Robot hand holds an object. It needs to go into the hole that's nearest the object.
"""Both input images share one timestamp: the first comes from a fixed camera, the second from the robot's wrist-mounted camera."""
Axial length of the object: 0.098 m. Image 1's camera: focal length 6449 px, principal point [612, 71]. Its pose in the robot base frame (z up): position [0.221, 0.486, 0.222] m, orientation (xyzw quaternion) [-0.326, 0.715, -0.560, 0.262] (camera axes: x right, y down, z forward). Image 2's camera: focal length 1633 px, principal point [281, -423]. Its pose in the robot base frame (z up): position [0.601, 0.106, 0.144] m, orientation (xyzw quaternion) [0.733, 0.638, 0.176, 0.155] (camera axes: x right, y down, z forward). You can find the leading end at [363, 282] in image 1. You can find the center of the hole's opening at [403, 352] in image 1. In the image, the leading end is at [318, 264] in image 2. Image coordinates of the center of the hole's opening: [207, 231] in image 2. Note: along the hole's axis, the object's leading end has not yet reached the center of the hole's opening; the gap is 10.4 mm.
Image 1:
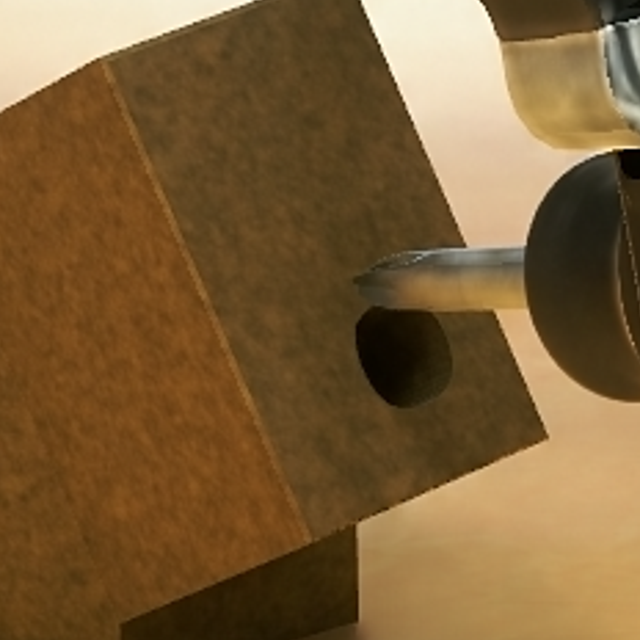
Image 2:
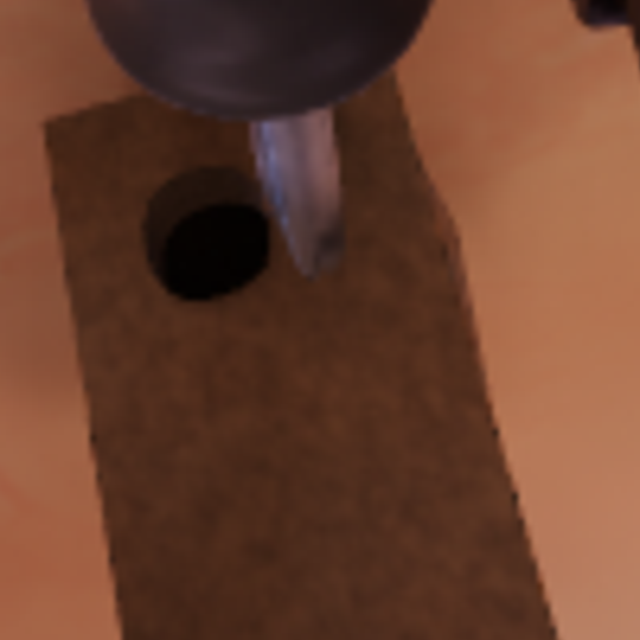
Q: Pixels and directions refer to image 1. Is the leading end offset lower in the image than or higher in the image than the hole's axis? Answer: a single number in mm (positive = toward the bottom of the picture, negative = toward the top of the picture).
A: -8.1
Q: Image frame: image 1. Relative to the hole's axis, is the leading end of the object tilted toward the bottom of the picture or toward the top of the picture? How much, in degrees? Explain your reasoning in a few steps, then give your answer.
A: Leading end at [363, 282]
30 mm back along its center line: [549, 278]
If it were straight, that would be at [533, 202]
The difference has a component of 75.1 px toward the bottom of the picture
At about 10.34 px/mm, that's 75.1 / 10.34 = 7.3 mm
Its back end leans asin(7.3 / 30) = 14° that way, so its leading end points toward the top of the picture
So: 14° up
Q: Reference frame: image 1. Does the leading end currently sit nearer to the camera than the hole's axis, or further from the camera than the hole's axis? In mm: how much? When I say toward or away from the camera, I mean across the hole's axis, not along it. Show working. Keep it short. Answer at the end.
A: Image 1: leading end at [363, 282], hole at [403, 352]
Image 2: leading end at [318, 264], hole at [207, 231]
Let g be the gap along the axis, d the offset away from image 1's camera, and s the offset downward in image 1
s ≈ -8.1 mm
In image 1 it looks -0.8 mm out along the axis: 0.61 g + 0.8 d + 0.01 s = -0.8
In image 2 it looks 7.1 mm across the axis (right is positive): -0.98 d + 0.19 s = 7.1
Solving: g = 10.4 mm, d = -8.8 mm
So: 8.8 mm nearer
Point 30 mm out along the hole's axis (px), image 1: [570, 276]
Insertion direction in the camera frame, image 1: [-0.58, 0.28, 0.77]
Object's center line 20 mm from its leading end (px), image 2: [295, 132]
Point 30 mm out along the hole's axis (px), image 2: [160, 127]
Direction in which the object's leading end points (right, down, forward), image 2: [0.10, 0.76, 0.64]
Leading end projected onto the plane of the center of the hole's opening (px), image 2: [326, 293]
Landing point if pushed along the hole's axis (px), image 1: [307, 309]
